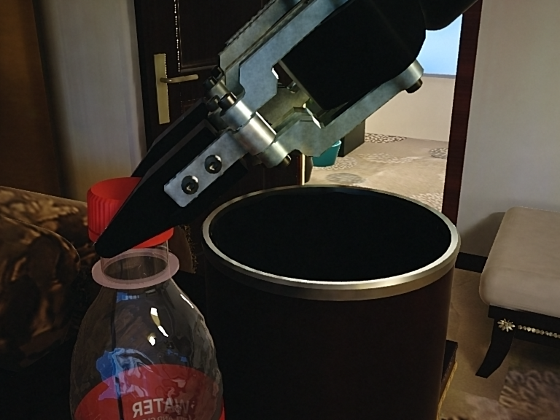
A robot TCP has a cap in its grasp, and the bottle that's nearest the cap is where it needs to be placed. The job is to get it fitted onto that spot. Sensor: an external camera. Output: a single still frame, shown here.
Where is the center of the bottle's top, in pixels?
[135, 265]
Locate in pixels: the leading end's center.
[131, 232]
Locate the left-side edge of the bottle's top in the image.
[91, 270]
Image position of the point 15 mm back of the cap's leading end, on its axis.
[130, 194]
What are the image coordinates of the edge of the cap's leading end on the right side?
[173, 230]
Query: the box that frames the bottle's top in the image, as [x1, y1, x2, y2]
[91, 247, 178, 285]
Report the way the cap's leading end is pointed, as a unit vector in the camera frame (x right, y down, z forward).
[-0.05, 0.94, 0.34]
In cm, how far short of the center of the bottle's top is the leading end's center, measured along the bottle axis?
1.33 cm
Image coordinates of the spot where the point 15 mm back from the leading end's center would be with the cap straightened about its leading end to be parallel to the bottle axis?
[127, 194]
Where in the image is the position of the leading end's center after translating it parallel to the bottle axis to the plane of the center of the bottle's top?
[134, 264]
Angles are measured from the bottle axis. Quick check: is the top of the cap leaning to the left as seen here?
No.
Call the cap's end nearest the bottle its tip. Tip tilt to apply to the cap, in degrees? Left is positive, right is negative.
-3°
